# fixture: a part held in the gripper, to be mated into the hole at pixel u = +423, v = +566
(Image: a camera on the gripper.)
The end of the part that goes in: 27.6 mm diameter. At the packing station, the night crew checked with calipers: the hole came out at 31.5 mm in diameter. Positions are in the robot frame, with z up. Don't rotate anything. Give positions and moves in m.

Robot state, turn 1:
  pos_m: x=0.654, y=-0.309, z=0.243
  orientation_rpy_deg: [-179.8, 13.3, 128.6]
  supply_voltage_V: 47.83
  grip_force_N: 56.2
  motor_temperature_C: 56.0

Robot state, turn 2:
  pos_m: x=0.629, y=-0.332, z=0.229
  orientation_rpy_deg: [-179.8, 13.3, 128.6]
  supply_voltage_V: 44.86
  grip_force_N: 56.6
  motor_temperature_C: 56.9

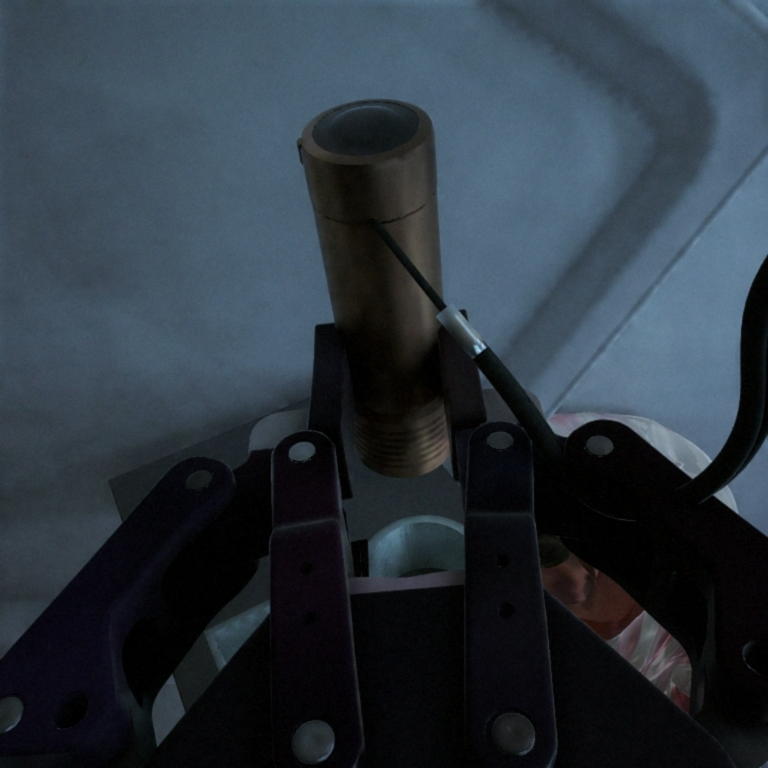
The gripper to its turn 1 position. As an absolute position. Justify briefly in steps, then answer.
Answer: Now at x=0.629, y=-0.332, z=0.229
Move by x=0.025, y=0.023, z=0.014
x: 0.629 + 0.025 = 0.654
y: -0.332 + 0.023 = -0.309
z: 0.229 + 0.014 = 0.243
Answer: x=0.654, y=-0.309, z=0.243
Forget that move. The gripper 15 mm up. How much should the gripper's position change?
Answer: x=0.000, y=0.000, z=0.015
